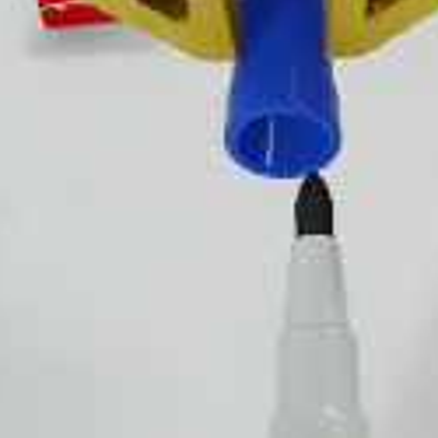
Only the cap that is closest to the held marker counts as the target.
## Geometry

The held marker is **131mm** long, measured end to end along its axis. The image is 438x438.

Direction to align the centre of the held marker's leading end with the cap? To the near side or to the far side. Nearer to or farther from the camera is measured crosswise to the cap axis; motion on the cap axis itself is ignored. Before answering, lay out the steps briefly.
Leading end at x=313, y=173, cap at x=283, y=145
Gap along the axis ≈ 2.8 mm
Pushed straight in, it lands at x=313, y=153
Its miss has a component of 7.9 px to the far side
Scale that way ≈ 5.32 px/mm
Offset = 7.9 / 5.32 = 1.5 mm
Answer: near side

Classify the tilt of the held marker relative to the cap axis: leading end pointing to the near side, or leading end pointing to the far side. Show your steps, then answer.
If it were straight, the held marker would be seen about 54° from end-on
It's seen about 66° from end-on
Its back end leans 66 - 54 = 12° to the far side, so its leading end points to the near side
Answer: near side
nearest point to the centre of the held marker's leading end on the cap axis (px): x=283, y=165
